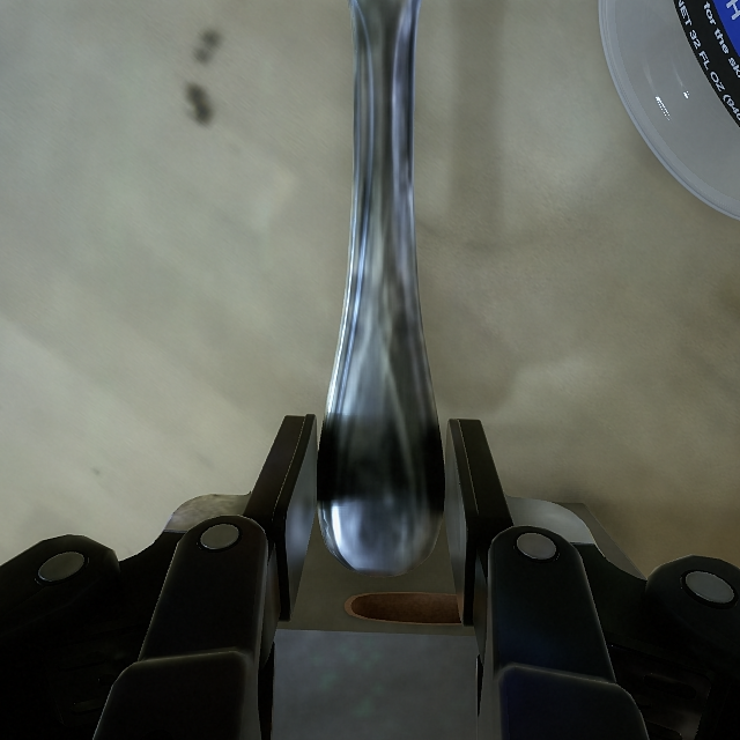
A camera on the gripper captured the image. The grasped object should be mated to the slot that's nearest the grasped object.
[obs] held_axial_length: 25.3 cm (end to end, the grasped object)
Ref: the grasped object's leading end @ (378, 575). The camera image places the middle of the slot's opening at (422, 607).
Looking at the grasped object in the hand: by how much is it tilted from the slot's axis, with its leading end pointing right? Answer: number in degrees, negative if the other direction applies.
-0.6
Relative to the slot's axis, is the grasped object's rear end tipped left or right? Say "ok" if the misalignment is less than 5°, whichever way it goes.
ok
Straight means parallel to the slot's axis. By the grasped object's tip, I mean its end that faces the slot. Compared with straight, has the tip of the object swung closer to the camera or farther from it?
closer
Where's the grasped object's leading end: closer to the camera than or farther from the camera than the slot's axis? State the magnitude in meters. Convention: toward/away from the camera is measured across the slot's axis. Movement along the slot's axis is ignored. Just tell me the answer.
Farther, 0.0013 m
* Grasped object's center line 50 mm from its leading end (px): (382, 354)
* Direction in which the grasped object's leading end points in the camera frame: [-0.01, 0.99, 0.13]
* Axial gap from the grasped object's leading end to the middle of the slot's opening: 0.0066 m
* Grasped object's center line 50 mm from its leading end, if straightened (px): (379, 355)
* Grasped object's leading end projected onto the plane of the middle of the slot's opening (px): (378, 602)
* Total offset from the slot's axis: 0.0100 m
